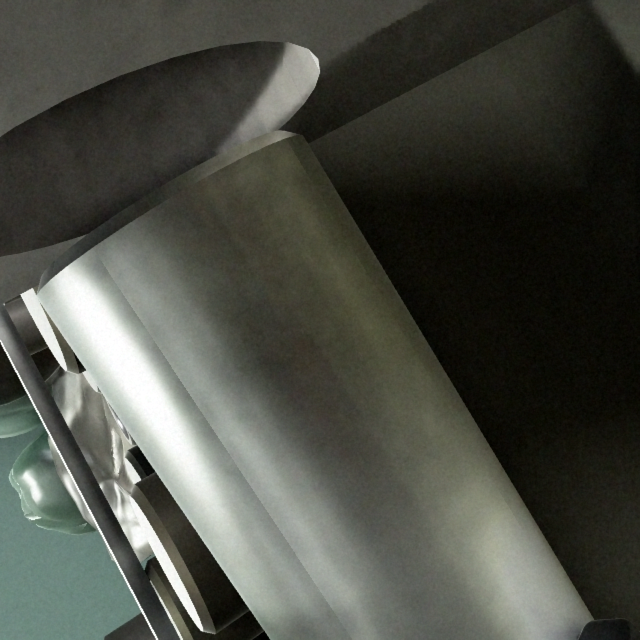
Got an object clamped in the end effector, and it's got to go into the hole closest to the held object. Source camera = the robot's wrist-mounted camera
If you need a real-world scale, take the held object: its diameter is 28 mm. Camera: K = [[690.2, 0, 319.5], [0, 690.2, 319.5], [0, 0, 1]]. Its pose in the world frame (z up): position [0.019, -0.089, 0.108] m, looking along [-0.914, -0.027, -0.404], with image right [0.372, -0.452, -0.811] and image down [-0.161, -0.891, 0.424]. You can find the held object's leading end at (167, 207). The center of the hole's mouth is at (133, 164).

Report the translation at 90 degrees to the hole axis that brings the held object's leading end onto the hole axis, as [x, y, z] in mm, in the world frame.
[9.3, 0.0, 3.7]

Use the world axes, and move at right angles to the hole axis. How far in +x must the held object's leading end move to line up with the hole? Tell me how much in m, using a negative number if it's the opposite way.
+0.0093

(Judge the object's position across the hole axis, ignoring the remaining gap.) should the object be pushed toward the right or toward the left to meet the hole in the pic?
toward the left

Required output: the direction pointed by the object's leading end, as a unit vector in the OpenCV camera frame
[-0.52, -0.84, -0.13]

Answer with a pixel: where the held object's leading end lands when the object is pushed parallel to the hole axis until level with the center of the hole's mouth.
(157, 188)

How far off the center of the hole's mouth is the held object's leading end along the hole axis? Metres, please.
0.0019 m

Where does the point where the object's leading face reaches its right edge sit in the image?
(295, 130)

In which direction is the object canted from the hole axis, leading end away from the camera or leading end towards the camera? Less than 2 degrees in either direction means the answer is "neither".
towards

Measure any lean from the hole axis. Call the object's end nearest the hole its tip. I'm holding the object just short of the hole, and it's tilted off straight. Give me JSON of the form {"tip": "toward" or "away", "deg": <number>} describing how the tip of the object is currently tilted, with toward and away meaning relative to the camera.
{"tip": "toward", "deg": 5}

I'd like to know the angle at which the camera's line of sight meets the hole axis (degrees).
74 degrees

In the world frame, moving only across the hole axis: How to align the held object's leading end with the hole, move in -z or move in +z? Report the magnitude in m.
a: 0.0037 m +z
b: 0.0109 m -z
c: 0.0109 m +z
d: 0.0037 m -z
a

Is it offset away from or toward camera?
Away

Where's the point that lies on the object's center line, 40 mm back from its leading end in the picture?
(388, 551)

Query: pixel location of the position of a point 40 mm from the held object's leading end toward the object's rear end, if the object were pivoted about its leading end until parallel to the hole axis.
(362, 587)

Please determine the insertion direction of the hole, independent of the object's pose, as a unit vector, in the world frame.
[0.00, 1.00, 0.00]

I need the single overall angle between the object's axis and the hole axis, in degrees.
8 degrees
